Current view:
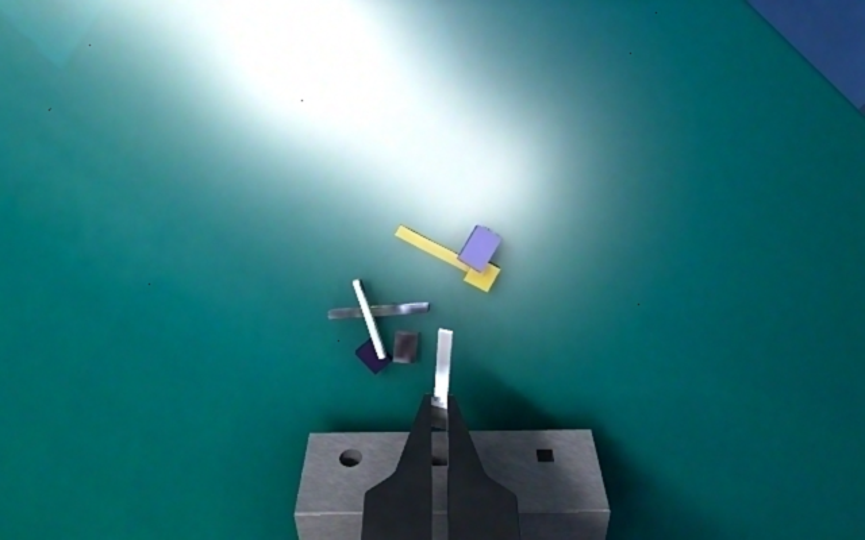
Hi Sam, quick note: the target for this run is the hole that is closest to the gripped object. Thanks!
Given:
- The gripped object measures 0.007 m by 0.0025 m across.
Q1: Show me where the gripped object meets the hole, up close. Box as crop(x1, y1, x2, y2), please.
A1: crop(360, 350, 540, 530)
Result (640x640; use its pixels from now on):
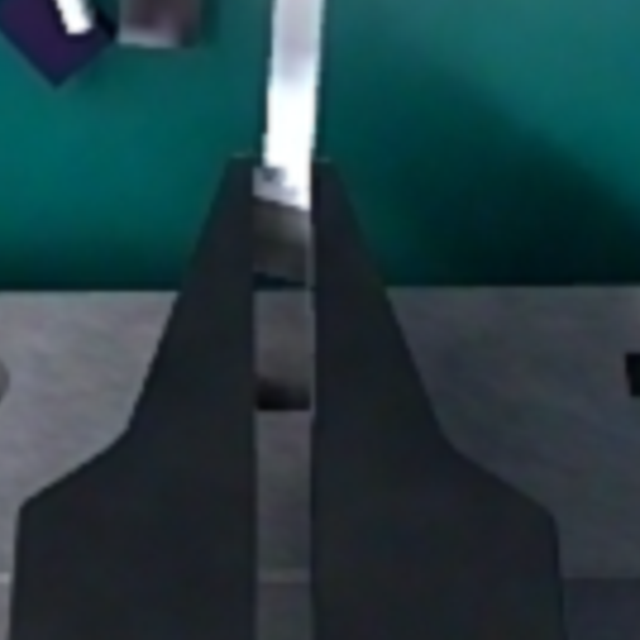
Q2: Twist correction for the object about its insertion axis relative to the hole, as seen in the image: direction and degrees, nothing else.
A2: counterclockwise 16°
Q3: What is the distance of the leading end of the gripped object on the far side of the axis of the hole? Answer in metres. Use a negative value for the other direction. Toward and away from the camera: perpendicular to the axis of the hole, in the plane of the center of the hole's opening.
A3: -0.0003
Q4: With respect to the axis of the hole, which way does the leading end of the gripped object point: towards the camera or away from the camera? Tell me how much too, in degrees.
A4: 0°
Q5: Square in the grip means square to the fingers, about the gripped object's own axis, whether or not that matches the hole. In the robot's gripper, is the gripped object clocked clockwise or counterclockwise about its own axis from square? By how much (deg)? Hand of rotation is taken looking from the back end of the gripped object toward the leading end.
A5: 16° clockwise
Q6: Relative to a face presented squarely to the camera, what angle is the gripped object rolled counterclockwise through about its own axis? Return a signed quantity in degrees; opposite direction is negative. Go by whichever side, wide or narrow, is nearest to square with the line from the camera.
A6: -13
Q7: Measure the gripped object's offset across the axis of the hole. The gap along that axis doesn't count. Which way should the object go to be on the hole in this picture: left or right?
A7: right
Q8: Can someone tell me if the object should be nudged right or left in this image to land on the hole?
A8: It should be nudged right.
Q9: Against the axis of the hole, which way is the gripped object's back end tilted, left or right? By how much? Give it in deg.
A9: 4° right
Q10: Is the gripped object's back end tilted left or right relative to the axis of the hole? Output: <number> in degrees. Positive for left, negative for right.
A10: -4
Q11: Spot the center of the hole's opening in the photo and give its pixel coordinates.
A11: (311, 378)
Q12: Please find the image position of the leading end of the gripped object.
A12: (279, 262)
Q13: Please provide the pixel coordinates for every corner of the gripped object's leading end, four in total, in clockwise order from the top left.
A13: (235, 237), (334, 262), (325, 289), (224, 263)
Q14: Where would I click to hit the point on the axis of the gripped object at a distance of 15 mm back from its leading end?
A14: (290, 99)
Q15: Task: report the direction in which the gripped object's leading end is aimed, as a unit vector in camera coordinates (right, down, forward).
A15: [-0.04, 0.82, 0.58]
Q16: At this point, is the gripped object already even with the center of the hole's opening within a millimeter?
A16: No
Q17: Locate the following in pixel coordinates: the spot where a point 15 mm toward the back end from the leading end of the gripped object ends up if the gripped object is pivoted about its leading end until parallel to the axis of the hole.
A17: (275, 98)
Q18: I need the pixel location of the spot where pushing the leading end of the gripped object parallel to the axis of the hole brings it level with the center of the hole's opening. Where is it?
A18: (282, 382)
